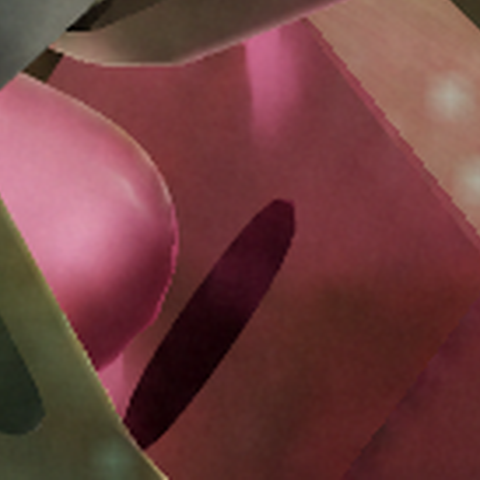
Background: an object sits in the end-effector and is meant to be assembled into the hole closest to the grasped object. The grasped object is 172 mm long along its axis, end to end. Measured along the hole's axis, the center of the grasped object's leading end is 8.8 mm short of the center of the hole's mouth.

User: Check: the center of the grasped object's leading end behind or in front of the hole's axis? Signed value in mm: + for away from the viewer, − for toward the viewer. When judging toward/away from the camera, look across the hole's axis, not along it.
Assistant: -8.5
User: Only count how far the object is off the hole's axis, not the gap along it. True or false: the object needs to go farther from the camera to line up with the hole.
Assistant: True
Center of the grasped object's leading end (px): (143, 329)
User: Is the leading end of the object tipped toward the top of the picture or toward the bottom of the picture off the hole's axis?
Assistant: Down
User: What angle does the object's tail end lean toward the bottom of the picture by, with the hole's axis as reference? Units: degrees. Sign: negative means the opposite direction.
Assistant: -4
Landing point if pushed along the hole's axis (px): (252, 381)
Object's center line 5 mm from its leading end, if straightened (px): (80, 298)
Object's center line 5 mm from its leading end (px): (86, 296)
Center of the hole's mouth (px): (207, 326)
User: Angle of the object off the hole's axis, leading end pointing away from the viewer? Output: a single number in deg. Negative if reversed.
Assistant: 6
